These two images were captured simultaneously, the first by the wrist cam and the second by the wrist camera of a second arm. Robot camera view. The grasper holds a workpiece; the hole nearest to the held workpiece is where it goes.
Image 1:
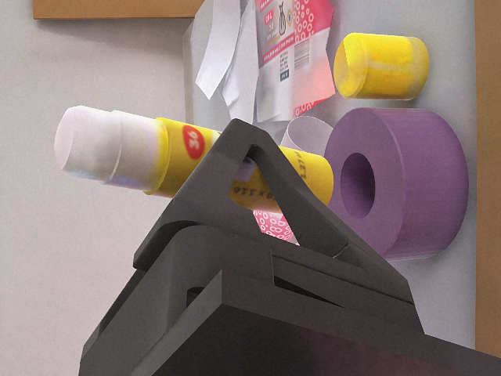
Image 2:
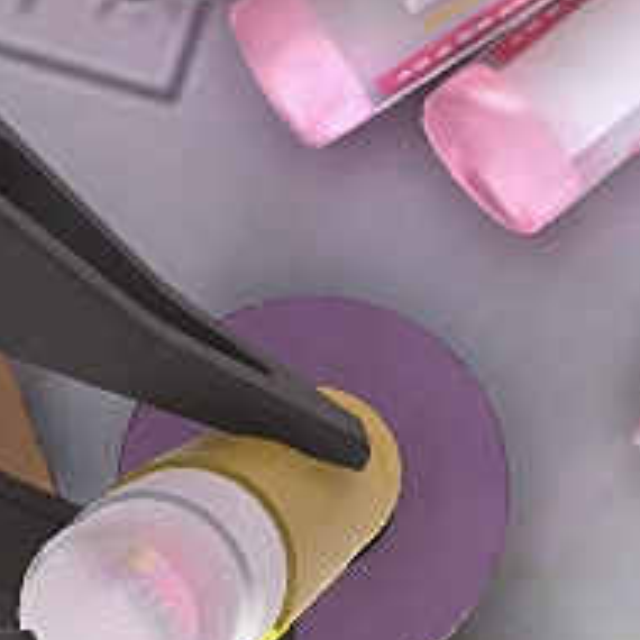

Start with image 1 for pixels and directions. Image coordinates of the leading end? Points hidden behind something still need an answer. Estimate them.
[312, 186]
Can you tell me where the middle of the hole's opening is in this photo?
[356, 185]
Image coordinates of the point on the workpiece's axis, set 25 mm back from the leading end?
[261, 176]
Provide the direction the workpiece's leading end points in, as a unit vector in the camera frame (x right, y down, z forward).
[0.81, 0.14, 0.56]
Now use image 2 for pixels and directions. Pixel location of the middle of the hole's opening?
[312, 487]
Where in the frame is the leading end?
[318, 469]
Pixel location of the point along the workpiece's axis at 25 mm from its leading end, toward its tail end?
[278, 500]
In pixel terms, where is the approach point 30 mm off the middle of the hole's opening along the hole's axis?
[299, 464]
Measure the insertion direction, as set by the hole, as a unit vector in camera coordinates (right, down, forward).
[0.03, 0.19, 0.98]
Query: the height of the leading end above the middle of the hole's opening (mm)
18
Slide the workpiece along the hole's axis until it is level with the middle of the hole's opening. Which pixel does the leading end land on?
[325, 483]
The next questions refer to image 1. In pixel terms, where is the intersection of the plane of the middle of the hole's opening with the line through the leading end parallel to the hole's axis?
[353, 184]
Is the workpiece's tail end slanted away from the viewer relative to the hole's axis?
No
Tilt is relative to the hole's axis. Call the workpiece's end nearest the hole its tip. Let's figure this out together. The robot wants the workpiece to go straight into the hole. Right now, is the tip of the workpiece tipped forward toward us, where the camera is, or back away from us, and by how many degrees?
Back away from us, 15.6 degrees.
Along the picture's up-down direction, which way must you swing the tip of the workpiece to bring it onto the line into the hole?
Upward
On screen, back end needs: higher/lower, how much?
Lower, 9.9°
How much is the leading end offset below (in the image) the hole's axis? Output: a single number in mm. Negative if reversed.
0
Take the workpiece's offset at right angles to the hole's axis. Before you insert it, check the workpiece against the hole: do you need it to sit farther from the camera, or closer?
Closer
